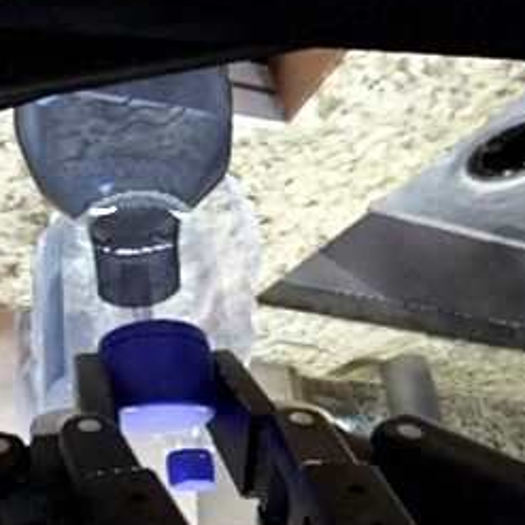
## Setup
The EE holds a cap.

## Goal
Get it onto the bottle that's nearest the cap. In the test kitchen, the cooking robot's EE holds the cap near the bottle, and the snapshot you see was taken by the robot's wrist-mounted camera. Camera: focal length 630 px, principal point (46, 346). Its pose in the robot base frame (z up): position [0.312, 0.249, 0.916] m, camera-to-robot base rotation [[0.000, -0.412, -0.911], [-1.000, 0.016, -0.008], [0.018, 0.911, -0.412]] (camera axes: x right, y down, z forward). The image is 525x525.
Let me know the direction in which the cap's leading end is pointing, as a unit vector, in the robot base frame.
[0.02, 0.00, -1.00]
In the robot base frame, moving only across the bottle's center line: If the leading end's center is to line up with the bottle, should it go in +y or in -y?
+y
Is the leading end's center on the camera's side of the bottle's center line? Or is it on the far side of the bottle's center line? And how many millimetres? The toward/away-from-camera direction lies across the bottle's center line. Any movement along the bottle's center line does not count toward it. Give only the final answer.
4.9 mm to the far side
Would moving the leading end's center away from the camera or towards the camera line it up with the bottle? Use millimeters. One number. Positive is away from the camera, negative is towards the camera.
-4.9
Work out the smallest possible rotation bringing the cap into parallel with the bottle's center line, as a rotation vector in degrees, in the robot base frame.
[0, 1, 0]
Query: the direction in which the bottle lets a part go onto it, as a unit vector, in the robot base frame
[0.00, 0.00, -1.00]
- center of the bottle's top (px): (138, 288)
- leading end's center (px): (151, 341)
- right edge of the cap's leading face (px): (207, 336)
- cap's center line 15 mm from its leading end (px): (156, 395)
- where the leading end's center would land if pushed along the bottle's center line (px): (146, 296)
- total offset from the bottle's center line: 5.2 mm
